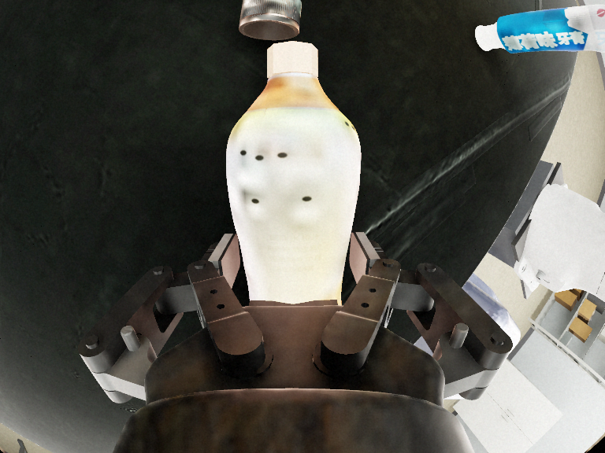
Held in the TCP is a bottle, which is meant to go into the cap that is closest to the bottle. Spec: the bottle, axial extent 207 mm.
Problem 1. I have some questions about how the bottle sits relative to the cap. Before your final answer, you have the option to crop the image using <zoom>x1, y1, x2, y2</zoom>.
<zoom>170, 0, 420, 250</zoom>
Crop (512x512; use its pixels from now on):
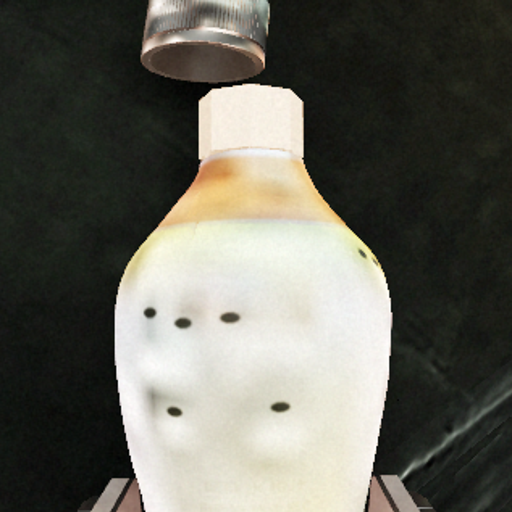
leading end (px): (250,99)
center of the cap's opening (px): (202,63)
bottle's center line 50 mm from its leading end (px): (251,294)
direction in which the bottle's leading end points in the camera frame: [0.00, -0.94, -0.35]
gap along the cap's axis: 10 mm
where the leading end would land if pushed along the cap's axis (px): (254,62)
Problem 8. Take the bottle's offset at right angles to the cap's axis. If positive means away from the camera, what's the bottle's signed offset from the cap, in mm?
-3 mm
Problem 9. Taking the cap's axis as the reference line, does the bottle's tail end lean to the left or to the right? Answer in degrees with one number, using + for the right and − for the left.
4.9
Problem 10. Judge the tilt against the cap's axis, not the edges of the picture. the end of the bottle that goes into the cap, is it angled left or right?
left
